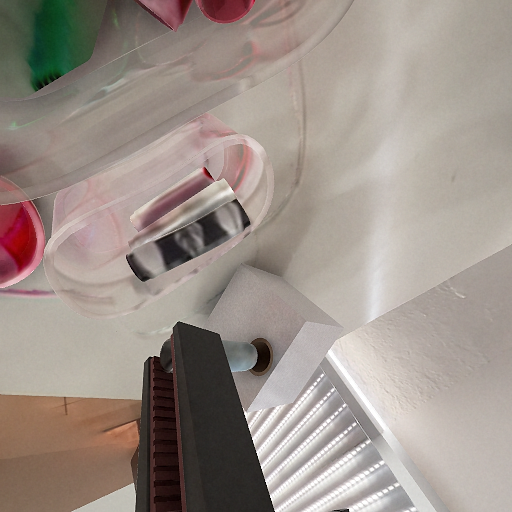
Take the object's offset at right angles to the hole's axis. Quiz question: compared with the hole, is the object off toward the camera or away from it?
Away from it
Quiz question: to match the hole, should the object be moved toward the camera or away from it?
Toward it
